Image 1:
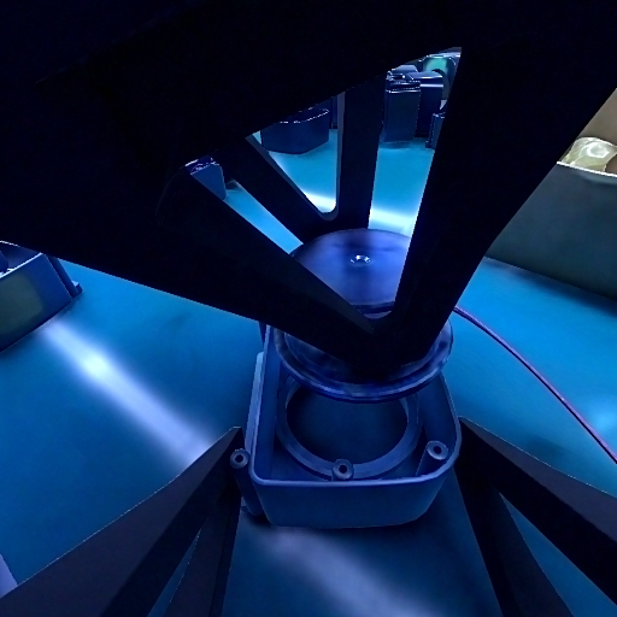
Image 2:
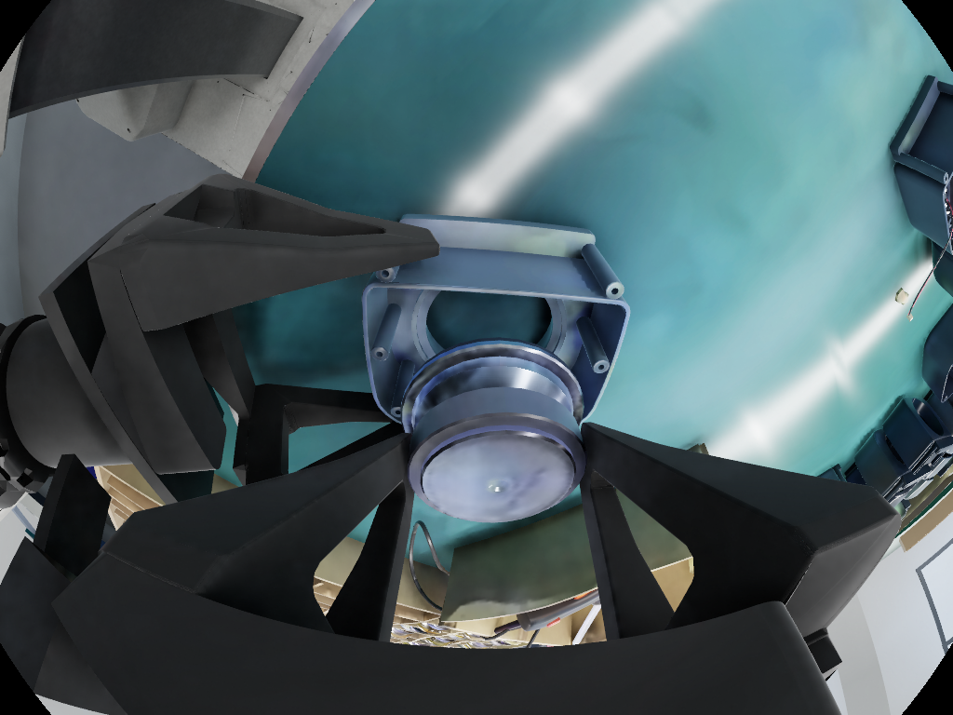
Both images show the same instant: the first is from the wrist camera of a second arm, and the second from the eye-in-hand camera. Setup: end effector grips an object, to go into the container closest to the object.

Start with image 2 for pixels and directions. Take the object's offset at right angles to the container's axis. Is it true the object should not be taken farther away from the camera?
Yes
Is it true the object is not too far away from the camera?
No
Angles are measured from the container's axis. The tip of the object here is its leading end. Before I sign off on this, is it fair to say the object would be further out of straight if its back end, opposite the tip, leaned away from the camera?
No
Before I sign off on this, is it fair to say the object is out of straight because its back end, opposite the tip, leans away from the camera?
No
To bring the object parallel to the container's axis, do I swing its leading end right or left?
right
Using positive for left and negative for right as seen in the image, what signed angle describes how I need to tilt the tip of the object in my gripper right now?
-2°
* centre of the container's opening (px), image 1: [349, 363]
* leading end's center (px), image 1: [359, 332]
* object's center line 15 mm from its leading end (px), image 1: [360, 294]
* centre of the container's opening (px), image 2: [491, 372]
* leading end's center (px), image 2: [492, 412]
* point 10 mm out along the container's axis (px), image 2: [492, 394]
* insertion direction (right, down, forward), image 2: [0.00, -0.62, 0.79]
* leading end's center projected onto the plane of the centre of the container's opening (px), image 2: [490, 380]
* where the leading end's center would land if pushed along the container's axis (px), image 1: [357, 363]
